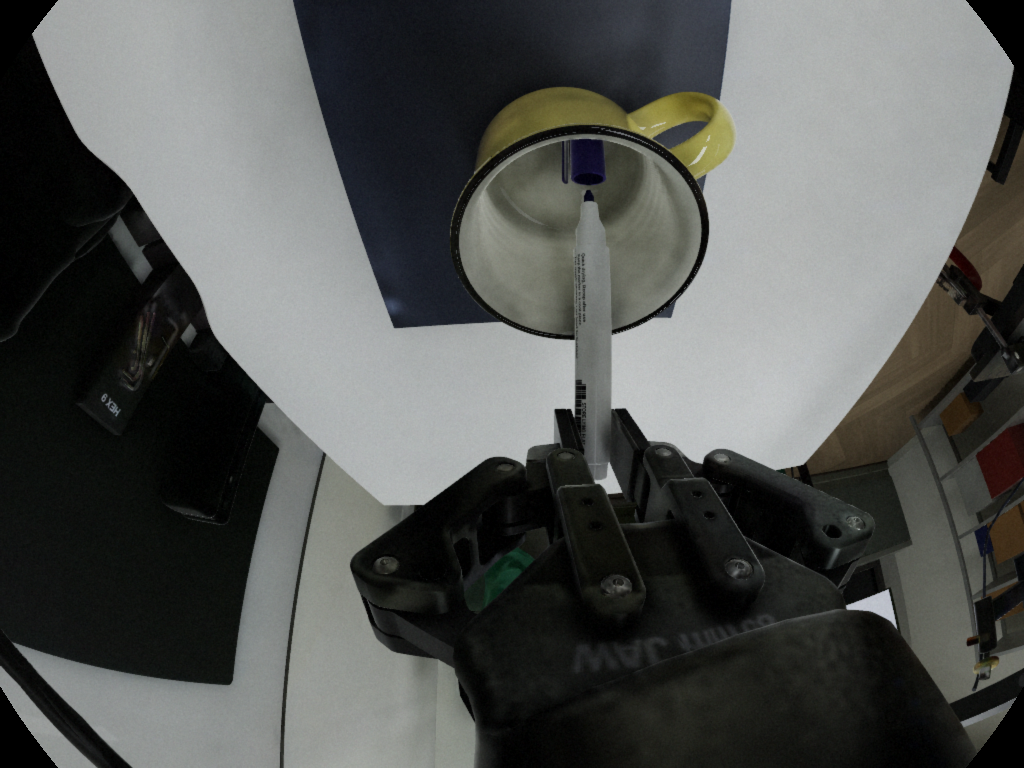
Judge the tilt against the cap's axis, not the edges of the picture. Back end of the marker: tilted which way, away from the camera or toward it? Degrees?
Toward the camera, 6°

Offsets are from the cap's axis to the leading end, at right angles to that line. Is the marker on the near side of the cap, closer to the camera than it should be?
Yes
